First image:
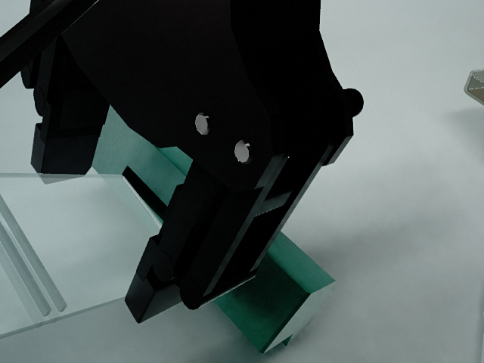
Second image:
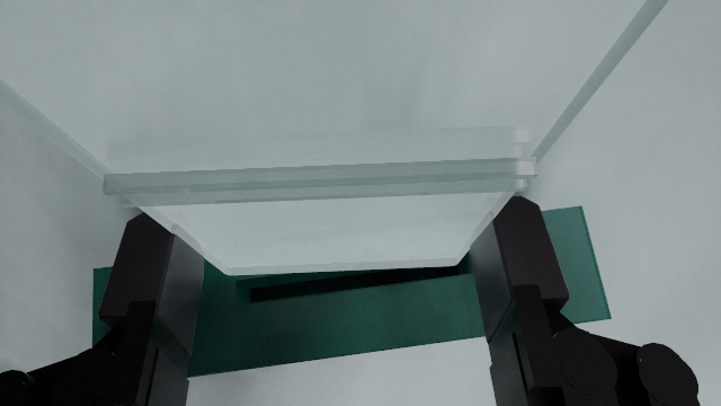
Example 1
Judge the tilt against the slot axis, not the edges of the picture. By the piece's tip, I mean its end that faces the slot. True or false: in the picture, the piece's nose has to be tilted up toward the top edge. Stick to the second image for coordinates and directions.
True

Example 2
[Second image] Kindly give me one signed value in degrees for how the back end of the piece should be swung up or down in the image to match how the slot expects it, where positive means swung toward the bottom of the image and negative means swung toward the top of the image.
+3.4°

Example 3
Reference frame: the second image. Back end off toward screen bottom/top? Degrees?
Toward screen top, 3.4°

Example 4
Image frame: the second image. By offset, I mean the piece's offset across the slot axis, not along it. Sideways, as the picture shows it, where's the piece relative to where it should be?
Too far left

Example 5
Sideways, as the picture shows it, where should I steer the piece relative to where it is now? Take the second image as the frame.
Further right

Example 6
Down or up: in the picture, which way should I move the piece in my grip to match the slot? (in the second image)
down

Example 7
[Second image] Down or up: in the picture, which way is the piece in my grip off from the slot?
up

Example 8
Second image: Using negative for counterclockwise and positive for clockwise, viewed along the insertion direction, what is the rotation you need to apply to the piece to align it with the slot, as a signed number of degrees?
-5.2°

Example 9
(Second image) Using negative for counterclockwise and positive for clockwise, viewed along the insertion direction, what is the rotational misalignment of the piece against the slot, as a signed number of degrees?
+5.2°

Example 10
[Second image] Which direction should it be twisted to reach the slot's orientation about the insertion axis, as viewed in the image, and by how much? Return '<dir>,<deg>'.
counterclockwise,5.2
